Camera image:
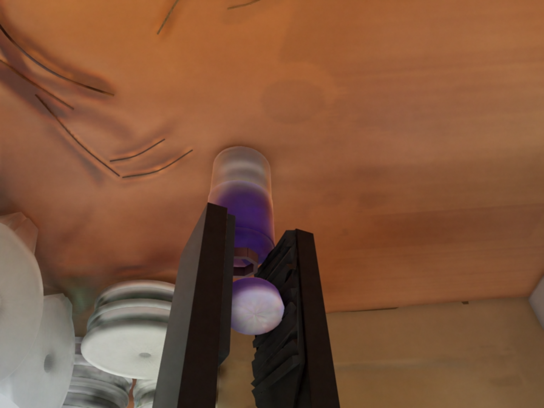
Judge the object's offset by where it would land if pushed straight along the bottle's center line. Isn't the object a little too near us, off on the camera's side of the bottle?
Yes

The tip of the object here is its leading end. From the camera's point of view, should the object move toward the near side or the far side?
Toward the far side.

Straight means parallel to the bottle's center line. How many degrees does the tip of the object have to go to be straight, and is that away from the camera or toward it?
21°, toward the camera

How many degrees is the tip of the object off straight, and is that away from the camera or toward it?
21°, away from the camera

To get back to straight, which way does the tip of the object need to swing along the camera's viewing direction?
Toward the camera

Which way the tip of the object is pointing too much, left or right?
It points too much to the left.

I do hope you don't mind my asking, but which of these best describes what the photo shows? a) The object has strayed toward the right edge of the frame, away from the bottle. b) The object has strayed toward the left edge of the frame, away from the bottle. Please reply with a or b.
a
